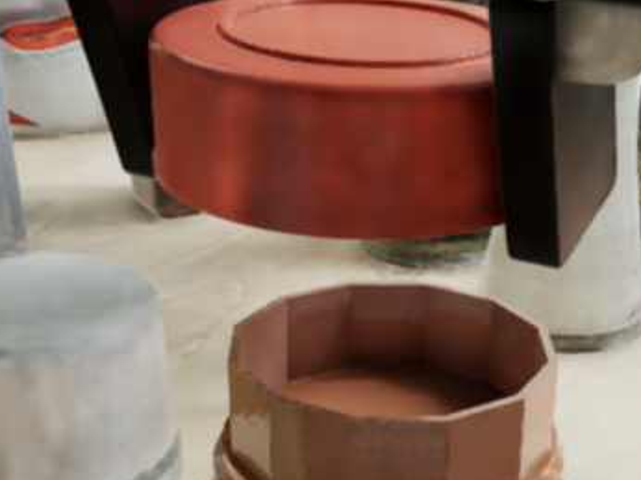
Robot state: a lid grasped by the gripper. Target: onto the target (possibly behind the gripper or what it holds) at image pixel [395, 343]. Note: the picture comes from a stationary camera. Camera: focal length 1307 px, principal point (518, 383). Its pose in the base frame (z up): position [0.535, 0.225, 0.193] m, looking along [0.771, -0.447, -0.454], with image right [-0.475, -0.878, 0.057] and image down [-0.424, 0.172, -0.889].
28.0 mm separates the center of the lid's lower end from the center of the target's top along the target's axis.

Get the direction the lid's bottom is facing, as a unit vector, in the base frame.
[0.02, 0.00, -1.00]
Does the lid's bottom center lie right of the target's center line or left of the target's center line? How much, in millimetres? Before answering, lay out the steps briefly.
Bottom at (362, 167), target at (395, 343)
Gap along the axis ≈ 28.0 mm
Pushed straight on, it lands at (362, 349)
Its miss has a component of 32.8 px left
Scale that way ≈ 6.73 px/mm
Offset = 32.8 / 6.73 = 4.9 mm
Answer: left, 4.9 mm
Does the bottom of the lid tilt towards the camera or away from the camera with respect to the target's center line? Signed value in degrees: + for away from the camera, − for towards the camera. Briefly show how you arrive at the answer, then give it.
If it were straight, the lid would be seen about 72° from end-on
It's seen about 71° from end-on
Its top leans 72 - 71 = 1° towards the camera, so its bottom points away from the camera
Answer: 1
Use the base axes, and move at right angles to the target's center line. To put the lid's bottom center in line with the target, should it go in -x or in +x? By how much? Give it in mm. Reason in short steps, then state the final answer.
Move right ≈ 4.9 mm, along [-0.39, -0.92, 0.00]
Move away from the camera ≈ 2.5 mm, along [0.92, -0.39, 0.00]
x: 4.9 × -0.39 + 2.5 × 0.92 = 0.4 mm
Answer: +x, 0.4 mm
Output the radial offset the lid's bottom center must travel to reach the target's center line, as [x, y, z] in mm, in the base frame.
[0.3, -5.5, 0.0]
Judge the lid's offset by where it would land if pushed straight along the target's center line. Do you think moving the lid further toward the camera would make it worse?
Yes
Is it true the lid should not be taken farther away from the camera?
No
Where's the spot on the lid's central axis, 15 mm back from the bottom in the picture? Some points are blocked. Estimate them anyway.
(363, 59)
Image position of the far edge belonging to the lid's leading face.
(365, 110)
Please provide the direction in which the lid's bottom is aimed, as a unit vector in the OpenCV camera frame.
[-0.07, 0.88, 0.46]
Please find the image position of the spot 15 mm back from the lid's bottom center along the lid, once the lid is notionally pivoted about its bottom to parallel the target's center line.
(362, 59)
